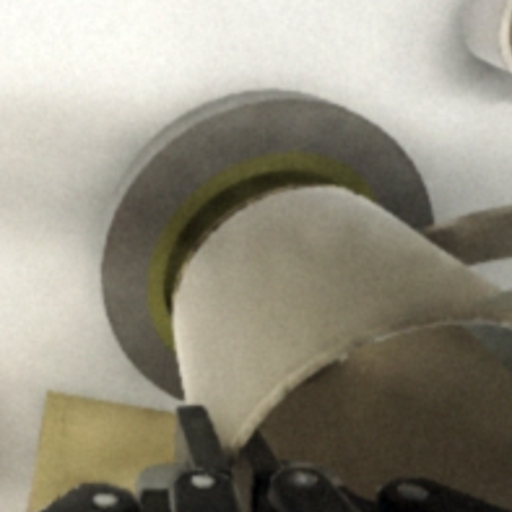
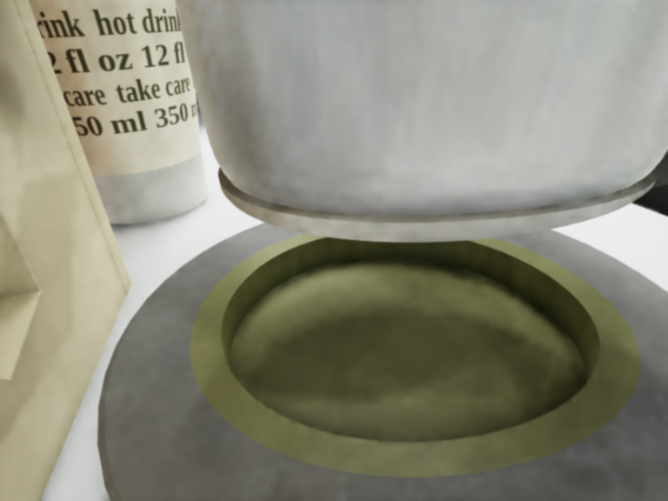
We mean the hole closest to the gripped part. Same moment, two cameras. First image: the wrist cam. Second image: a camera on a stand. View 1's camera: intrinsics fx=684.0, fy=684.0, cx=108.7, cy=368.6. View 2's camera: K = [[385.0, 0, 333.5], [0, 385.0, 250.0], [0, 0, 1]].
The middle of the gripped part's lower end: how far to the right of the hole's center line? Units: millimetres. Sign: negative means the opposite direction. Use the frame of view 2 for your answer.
2.7

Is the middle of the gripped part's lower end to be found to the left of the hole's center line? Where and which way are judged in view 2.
No

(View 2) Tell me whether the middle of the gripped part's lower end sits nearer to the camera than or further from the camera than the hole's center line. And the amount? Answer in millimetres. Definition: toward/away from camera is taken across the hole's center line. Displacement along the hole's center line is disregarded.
Further, 5.6 mm

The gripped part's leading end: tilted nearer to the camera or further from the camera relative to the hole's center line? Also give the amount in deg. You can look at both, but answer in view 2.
Further, 1°

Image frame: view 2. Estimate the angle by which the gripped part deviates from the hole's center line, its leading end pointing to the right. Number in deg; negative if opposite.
1
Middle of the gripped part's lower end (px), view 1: (284, 297)
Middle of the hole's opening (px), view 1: (267, 275)
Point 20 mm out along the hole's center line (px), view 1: (279, 295)
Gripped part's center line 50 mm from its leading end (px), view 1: (329, 369)
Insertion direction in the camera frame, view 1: [-0.03, -0.49, 0.87]
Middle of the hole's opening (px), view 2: (398, 304)
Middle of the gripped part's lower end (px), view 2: (418, 159)
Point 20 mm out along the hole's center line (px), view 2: (401, 232)
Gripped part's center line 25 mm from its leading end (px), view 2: (425, 24)
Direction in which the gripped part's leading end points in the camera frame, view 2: [0.07, 0.86, 0.51]
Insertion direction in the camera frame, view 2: [0.05, 0.87, 0.50]
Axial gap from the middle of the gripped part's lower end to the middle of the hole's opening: 34.8 mm
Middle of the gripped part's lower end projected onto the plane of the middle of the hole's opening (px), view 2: (410, 292)
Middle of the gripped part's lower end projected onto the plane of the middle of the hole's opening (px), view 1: (261, 263)

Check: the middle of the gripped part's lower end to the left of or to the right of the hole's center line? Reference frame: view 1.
Left

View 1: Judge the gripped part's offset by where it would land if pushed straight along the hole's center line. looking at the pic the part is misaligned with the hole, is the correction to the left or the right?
to the right

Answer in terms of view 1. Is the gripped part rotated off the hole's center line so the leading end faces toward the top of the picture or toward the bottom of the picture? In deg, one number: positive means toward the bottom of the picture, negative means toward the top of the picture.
-1
